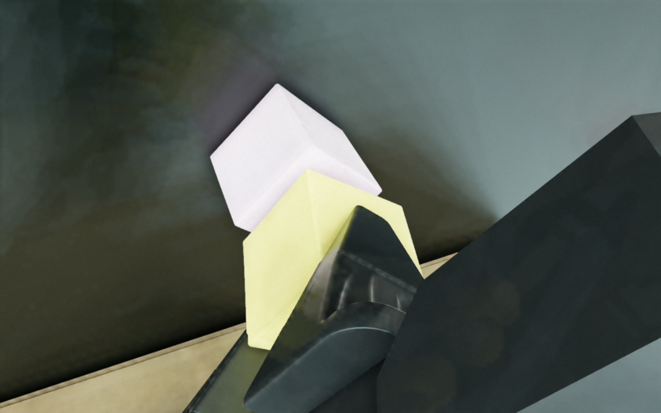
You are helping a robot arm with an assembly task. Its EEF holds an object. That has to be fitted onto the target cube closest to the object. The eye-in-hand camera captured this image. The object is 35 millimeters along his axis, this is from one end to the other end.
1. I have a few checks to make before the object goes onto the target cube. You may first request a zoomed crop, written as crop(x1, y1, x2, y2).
crop(180, 60, 480, 360)
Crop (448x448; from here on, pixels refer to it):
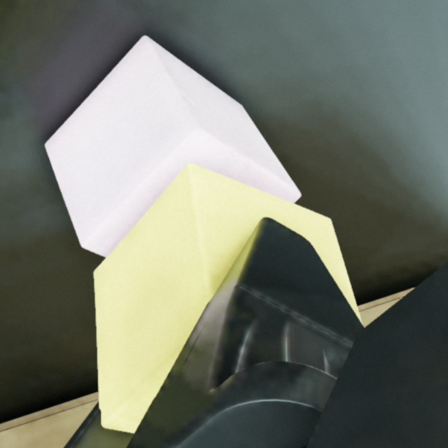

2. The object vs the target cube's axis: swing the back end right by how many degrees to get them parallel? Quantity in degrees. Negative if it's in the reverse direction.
13.5

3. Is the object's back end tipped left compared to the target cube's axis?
Yes

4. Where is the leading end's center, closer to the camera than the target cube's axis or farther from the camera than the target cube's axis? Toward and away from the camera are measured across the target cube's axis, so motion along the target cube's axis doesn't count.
Closer

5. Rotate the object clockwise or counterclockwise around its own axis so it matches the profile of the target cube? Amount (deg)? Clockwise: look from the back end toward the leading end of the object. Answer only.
Clockwise, 12.6 deg

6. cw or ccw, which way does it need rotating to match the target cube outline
cw

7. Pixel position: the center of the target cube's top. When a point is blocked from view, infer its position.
(196, 221)

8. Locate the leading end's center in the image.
(211, 243)

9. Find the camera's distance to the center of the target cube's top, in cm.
17.2 cm

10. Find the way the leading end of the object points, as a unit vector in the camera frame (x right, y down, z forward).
[-0.14, -0.74, 0.66]

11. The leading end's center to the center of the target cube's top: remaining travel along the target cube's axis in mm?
8.8 mm

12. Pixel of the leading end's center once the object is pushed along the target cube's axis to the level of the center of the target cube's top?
(196, 214)
